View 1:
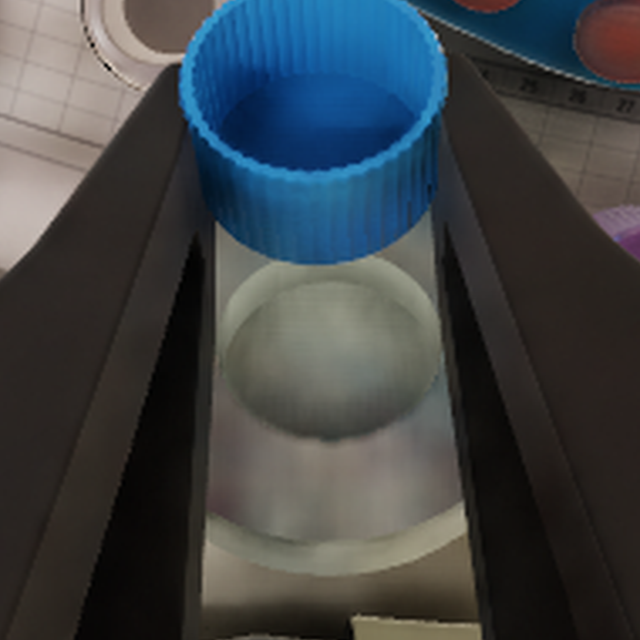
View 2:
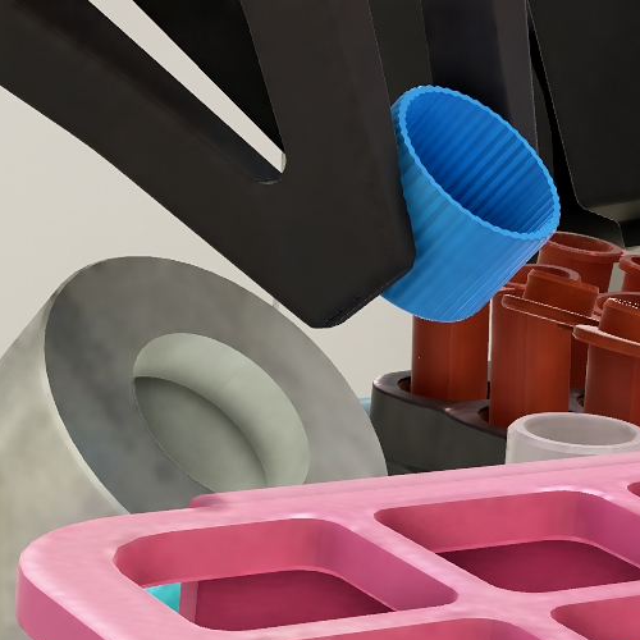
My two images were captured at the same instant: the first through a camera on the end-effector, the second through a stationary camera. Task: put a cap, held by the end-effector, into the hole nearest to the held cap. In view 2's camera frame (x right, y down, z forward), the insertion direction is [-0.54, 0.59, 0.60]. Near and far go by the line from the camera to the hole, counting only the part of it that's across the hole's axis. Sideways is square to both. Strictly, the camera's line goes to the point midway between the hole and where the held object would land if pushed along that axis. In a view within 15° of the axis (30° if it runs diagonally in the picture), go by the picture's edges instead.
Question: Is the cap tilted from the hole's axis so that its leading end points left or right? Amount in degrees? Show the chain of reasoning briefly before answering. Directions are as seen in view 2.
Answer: Leading end at (399, 248)
10 mm back along its center line: (456, 187)
If it were straight, that would be at (455, 188)
The difference has a component of 0.1 px left
At about 9.64 px/mm, that's 0.1 / 9.64 = 0.0 mm
Its rear end leans asin(0.0 / 10) = 0° that way
Answer: 0 degrees
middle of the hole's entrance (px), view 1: (329, 341)
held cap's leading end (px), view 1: (319, 167)
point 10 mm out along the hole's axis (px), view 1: (327, 301)
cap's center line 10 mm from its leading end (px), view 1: (314, 102)
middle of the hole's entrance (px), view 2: (222, 417)
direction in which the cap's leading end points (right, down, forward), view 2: [-0.54, 0.60, 0.59]
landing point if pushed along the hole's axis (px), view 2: (231, 429)
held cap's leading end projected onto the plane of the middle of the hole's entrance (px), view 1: (326, 327)

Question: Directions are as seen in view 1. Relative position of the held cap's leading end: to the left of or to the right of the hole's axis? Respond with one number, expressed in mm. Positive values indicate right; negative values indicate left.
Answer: -0.2
